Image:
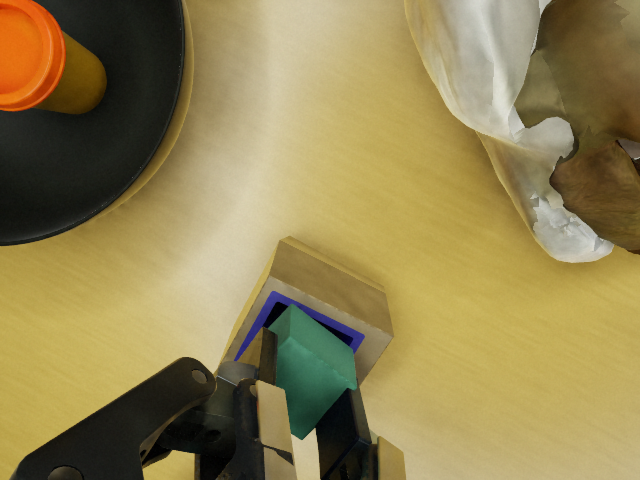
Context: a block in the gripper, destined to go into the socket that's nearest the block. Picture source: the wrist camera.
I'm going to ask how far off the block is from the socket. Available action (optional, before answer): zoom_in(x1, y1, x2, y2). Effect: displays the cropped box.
zoom_in(220, 230, 450, 460)
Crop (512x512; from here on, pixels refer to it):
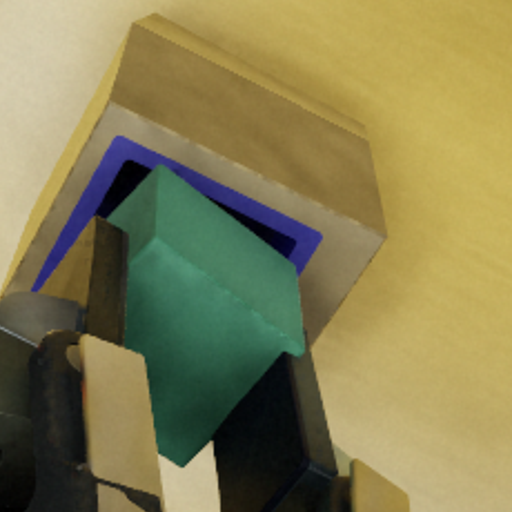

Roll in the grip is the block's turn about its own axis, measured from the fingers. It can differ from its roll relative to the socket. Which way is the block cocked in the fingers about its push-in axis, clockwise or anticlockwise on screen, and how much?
clockwise, 8°

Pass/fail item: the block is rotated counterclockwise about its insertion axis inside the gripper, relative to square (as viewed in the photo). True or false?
False

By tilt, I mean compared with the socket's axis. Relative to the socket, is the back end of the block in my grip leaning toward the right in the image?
Yes

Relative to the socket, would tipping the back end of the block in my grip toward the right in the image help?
No

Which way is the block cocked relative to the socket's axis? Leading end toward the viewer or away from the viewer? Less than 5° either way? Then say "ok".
ok

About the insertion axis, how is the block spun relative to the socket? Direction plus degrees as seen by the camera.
CW 14°

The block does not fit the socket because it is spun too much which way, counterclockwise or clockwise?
clockwise

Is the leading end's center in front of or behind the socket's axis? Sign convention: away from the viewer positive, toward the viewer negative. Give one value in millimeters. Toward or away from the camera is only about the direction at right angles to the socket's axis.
-1.7

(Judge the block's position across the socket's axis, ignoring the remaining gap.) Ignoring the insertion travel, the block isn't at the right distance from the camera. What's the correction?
Move it farther from the camera.

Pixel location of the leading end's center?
(173, 272)

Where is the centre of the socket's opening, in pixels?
(173, 271)

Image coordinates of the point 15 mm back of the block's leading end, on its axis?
(174, 320)

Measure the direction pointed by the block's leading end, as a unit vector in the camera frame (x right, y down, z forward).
[-0.05, -0.35, 0.93]

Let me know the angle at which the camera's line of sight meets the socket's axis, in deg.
34

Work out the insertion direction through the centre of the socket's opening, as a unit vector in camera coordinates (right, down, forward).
[0.03, -0.36, 0.93]

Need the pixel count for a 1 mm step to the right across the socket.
5.2

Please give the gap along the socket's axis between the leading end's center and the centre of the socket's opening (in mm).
3.0

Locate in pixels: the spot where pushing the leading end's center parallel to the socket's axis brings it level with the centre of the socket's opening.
(175, 263)

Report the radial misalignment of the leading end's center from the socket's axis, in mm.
1.7
